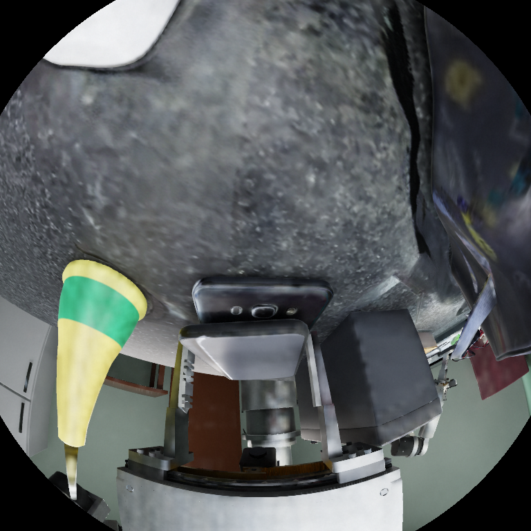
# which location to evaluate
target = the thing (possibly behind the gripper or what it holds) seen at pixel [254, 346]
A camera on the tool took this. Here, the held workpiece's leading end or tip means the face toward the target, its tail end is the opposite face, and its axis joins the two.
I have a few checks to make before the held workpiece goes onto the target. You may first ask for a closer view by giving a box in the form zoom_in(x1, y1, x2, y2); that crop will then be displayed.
zoom_in(110, 190, 400, 480)
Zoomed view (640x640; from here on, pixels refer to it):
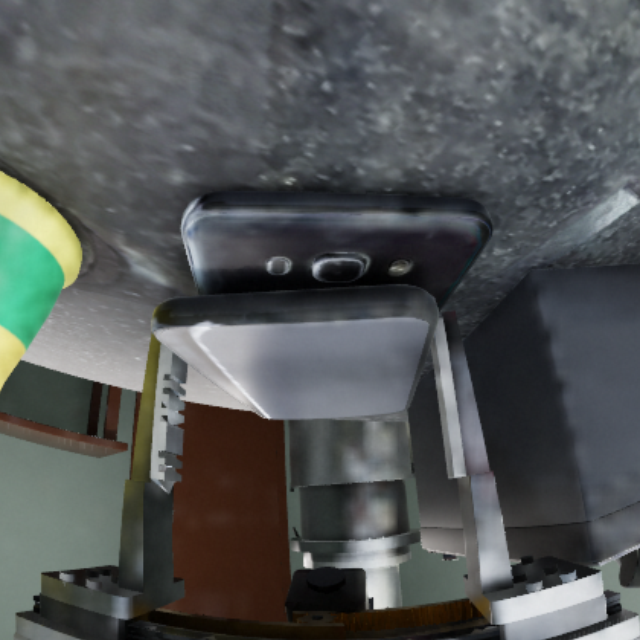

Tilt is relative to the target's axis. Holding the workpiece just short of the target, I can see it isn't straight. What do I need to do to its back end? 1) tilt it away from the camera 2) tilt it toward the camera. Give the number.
2

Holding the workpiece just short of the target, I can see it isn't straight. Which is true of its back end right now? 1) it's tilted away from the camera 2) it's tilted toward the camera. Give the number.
1

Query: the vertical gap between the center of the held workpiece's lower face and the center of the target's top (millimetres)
4.0

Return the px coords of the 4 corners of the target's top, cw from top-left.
(182, 220), (499, 226), (377, 392), (233, 393)

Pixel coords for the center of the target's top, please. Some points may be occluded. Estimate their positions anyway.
(319, 344)

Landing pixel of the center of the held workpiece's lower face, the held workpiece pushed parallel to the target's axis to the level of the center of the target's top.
(317, 356)

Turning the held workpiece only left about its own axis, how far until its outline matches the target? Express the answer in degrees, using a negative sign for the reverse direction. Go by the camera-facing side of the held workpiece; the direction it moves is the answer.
-12

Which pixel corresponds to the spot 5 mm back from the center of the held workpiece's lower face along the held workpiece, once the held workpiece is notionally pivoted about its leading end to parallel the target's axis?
(318, 379)

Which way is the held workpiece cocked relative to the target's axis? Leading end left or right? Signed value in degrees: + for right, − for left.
1

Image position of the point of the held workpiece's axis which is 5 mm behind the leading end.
(318, 379)

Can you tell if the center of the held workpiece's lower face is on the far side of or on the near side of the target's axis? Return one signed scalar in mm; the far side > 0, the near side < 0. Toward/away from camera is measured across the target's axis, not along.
12.6

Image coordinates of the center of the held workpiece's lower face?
(318, 366)

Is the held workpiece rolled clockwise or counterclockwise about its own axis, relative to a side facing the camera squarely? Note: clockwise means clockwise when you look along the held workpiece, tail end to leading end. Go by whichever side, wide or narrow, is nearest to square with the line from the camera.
counterclockwise
